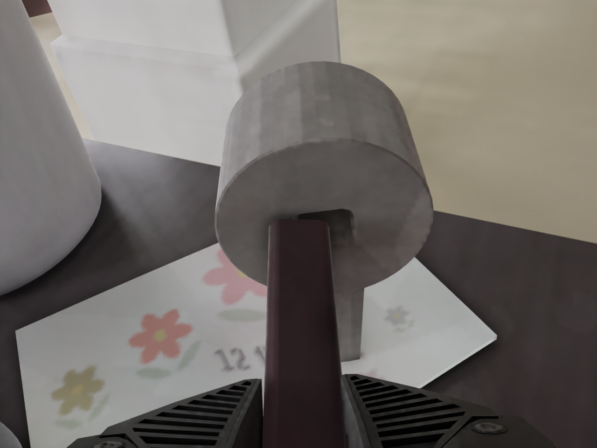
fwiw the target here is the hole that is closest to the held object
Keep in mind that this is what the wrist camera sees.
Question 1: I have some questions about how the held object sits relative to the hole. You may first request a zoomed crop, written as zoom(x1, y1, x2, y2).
zoom(100, 128, 420, 448)
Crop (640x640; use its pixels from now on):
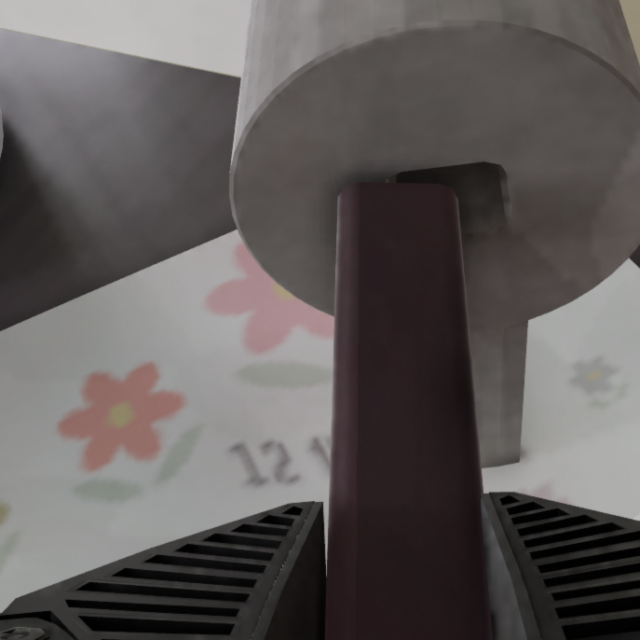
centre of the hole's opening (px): [447, 202]
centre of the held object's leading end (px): [396, 216]
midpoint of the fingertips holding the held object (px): [407, 608]
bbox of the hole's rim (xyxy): [383, 161, 511, 239]
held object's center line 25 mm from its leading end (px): [399, 328]
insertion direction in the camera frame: [-0.03, -0.70, 0.72]
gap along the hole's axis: 2.5 mm
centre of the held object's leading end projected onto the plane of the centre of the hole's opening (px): [396, 206]
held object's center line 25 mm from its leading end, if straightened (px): [401, 329]
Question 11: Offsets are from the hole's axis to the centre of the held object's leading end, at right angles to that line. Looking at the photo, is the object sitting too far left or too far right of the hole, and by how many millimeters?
Too far left, 9.1 mm
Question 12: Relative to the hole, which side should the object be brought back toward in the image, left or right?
Right
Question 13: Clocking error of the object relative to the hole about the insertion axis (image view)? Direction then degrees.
CW 11 deg
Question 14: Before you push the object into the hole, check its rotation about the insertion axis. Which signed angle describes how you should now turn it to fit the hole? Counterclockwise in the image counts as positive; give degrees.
+11°
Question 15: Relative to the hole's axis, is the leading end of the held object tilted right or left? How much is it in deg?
1° right
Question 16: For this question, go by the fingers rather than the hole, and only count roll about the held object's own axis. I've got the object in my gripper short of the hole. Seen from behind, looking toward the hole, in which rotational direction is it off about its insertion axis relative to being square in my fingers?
Clockwise
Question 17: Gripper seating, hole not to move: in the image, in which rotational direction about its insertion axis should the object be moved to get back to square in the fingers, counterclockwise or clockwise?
Counterclockwise
